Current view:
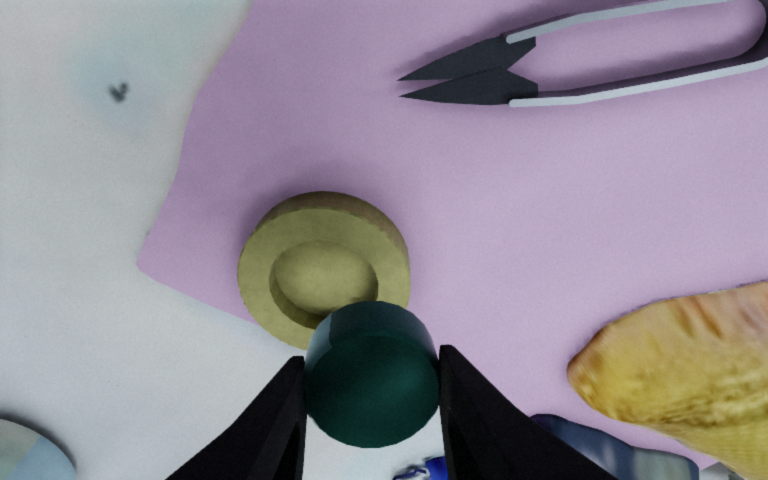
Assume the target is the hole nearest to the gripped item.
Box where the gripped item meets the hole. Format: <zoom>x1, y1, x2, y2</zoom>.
<zoom>270, 130, 610, 470</zoom>
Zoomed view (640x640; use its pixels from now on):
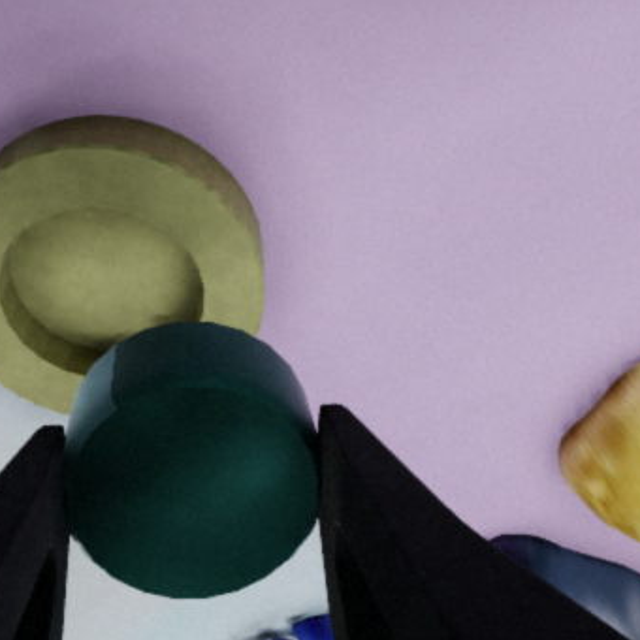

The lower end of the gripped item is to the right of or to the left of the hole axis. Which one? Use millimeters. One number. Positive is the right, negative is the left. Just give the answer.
18

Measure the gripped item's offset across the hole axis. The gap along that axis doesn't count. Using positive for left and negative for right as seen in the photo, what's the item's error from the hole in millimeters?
-18 mm
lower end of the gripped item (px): (190, 430)
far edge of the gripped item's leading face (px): (170, 531)
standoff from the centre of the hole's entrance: 38 mm
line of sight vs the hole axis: 34.3 degrees
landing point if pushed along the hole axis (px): (202, 285)

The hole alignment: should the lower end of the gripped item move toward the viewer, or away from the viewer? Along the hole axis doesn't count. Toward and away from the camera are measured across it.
away

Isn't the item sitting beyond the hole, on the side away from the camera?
No
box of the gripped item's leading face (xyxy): [69, 321, 310, 531]
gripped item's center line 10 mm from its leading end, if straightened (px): (185, 483)
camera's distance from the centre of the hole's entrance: 16.0 cm

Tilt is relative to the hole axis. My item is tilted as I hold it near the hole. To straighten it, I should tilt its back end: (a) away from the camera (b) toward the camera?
a
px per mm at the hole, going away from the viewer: 4.6
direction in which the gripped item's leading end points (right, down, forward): [-0.05, -0.31, 0.95]
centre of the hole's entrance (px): (100, 296)
